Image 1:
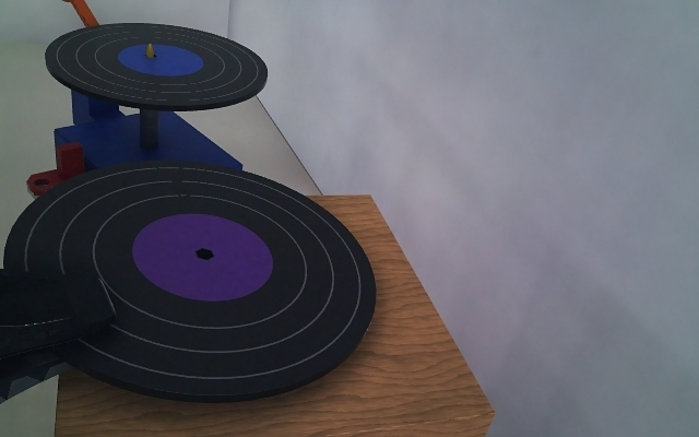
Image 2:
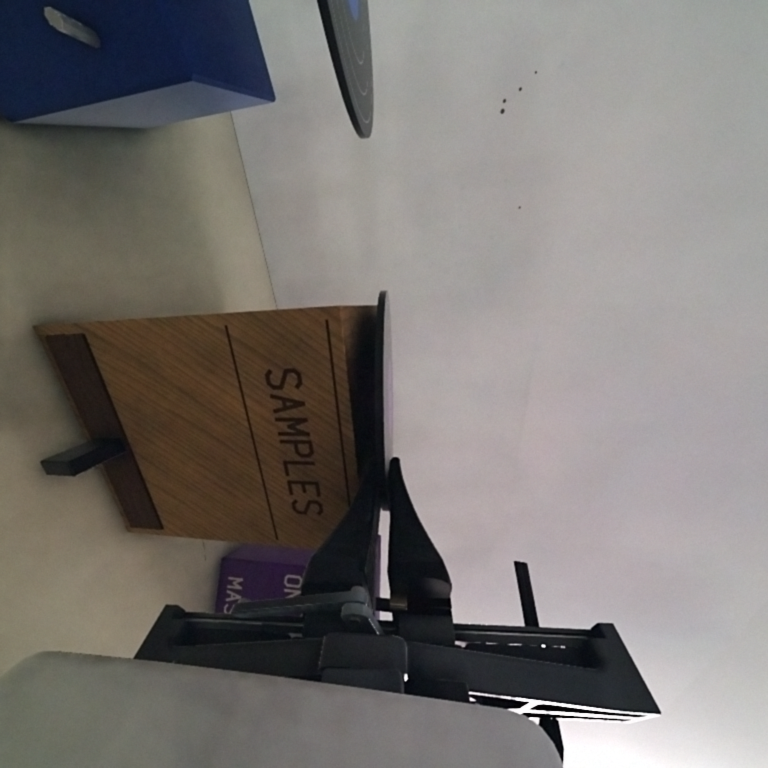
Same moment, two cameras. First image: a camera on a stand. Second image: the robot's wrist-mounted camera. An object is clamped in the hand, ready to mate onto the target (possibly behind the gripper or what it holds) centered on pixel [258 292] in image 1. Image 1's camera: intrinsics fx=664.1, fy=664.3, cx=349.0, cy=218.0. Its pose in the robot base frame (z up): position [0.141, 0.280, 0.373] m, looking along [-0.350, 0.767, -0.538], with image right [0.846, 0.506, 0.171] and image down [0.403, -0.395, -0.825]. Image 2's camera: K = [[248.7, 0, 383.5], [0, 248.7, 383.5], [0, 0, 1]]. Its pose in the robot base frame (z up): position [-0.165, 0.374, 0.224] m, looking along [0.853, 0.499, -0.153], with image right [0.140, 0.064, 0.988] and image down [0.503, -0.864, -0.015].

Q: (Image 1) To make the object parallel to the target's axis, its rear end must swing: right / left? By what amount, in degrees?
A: Left, 5°
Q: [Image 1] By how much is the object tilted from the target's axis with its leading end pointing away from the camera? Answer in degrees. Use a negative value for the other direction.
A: +1
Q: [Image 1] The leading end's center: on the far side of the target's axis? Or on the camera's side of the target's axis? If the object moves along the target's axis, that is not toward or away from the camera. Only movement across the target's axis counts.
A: Far side
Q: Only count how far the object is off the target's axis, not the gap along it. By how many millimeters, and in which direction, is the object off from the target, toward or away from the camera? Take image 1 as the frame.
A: 5.8 mm away from the camera
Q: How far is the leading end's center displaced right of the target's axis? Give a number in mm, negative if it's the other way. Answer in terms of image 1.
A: -24.4
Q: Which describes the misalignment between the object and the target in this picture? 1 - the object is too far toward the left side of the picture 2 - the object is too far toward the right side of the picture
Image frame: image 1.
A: 1
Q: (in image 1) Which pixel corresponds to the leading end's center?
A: (203, 261)
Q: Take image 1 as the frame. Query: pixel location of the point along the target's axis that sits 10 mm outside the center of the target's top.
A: (260, 273)
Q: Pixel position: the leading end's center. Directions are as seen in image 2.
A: (384, 398)
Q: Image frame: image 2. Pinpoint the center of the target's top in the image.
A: (378, 400)
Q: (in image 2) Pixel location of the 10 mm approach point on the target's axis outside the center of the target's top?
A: (389, 400)
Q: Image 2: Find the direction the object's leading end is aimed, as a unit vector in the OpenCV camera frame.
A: [-1.00, 0.01, 0.06]
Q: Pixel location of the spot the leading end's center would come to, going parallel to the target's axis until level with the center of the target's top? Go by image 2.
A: (372, 398)
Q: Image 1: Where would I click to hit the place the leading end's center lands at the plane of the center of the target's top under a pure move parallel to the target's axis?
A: (202, 279)
